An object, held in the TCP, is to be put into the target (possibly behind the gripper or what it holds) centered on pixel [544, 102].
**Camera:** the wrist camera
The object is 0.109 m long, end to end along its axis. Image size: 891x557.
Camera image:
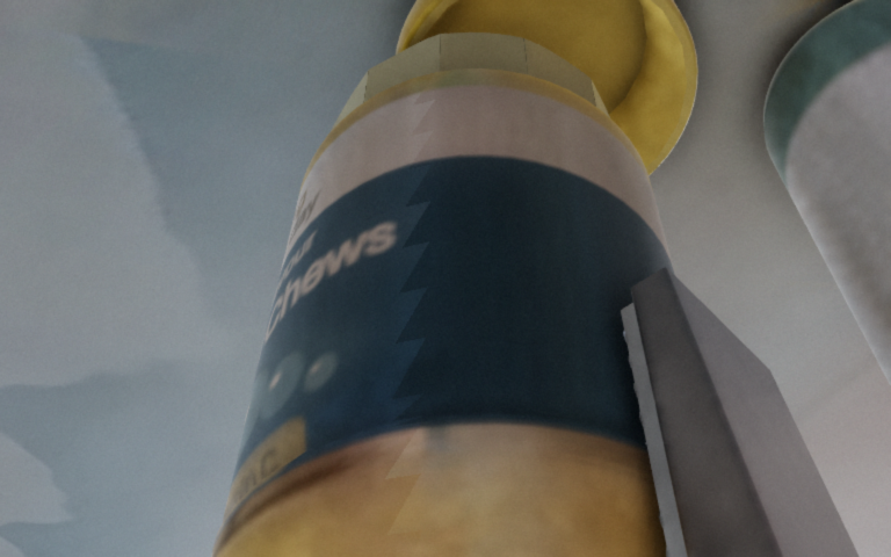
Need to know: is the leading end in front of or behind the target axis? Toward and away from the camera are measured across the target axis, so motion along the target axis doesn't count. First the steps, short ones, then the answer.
Leading end at (473, 159), target at (544, 102)
Gap along the axis ≈ 12.8 mm
Pushed straight in, it lands at (469, 122)
Its miss has a component of 5.9 px away from the viewer
Scale that way ≈ 4.29 px/mm
Offset = 5.9 / 4.29 = 1.4 mm
Answer: Behind
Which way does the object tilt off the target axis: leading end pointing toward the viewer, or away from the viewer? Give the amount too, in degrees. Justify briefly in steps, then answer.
Leading end at (473, 159)
50 mm back along its center line: (477, 347)
If it were straight, that would be at (495, 349)
The difference has a component of 4.9 px toward the viewer
At about 4.61 px/mm, that's 4.9 / 4.61 = 1.1 mm
Its back end leans asin(1.1 / 50) = 1° that way, so its leading end points away from the viewer
Answer: 1° away
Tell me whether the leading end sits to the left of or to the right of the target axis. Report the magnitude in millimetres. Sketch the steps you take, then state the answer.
Leading end at (473, 159), target at (544, 102)
Gap along the axis ≈ 12.8 mm
Pushed straight in, it lands at (469, 122)
Its miss has a component of 77.3 px to the left
Scale that way ≈ 5.04 px/mm
Offset = 77.3 / 5.04 = 15.3 mm
Answer: 15.3 mm left
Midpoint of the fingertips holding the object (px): (476, 444)
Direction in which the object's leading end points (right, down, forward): [0.01, -0.66, 0.75]
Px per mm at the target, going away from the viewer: 4.3
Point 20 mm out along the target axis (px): (557, 161)
